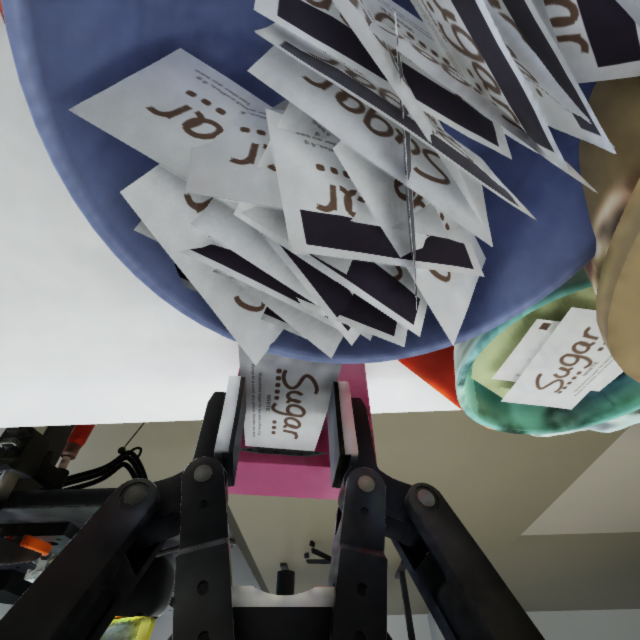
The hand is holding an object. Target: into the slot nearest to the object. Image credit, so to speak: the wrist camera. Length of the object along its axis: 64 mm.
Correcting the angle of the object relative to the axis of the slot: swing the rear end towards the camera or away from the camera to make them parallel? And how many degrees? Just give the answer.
8 degrees towards

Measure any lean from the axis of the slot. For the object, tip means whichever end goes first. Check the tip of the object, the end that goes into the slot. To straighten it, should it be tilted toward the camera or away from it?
Away from it
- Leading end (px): (280, 448)
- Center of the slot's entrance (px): (281, 451)
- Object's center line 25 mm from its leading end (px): (284, 413)
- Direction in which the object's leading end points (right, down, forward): [-0.15, 0.83, 0.54]
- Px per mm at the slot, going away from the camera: 2.0
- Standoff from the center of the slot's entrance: 2 mm
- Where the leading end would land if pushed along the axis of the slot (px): (279, 450)
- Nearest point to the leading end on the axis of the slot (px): (281, 449)
